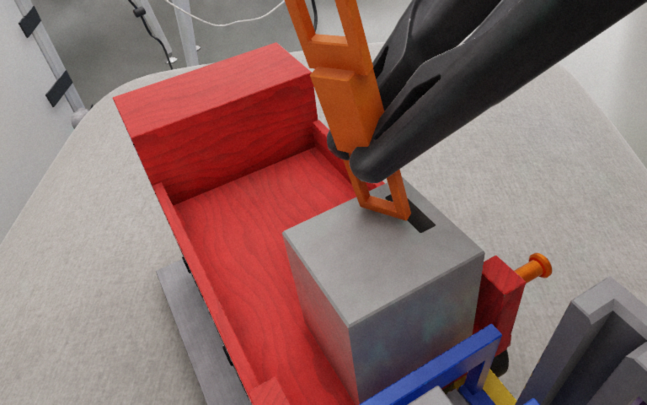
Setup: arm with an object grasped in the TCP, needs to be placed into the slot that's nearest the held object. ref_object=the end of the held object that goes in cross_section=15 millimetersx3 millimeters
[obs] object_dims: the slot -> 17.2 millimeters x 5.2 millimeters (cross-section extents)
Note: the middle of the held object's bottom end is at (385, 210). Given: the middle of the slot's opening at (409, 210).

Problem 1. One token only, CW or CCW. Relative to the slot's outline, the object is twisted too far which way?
CCW

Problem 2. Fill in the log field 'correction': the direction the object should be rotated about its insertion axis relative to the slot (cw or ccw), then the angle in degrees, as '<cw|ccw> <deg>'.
cw 27

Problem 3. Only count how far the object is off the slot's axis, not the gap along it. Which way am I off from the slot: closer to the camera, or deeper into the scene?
Closer to the camera.

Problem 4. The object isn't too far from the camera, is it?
No, it isn't.

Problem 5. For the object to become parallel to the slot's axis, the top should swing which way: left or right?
Right

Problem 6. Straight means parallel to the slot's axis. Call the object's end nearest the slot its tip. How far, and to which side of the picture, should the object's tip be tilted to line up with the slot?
10° to the left

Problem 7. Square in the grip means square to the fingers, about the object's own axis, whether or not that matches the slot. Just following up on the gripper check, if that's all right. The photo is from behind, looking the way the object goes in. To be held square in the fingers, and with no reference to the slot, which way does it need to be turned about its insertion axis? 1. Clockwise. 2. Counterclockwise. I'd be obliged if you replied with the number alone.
1

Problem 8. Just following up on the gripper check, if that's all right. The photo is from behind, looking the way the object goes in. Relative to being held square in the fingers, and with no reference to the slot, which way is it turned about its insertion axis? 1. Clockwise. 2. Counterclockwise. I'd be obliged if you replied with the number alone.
2

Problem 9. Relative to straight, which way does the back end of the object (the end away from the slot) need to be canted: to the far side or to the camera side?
Far side

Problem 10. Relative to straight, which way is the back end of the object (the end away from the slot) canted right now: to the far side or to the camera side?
Camera side

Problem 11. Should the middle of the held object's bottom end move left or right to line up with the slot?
Right

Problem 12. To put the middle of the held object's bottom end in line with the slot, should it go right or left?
Right
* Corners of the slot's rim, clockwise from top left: (384, 197), (399, 190), (436, 225), (420, 233)
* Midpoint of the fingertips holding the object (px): (341, 144)
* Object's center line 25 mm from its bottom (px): (364, 143)
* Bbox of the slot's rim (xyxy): [384, 190, 436, 233]
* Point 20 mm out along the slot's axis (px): (409, 153)
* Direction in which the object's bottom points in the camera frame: [0.29, 0.65, 0.71]
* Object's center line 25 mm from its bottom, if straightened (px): (381, 136)
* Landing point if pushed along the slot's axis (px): (385, 214)
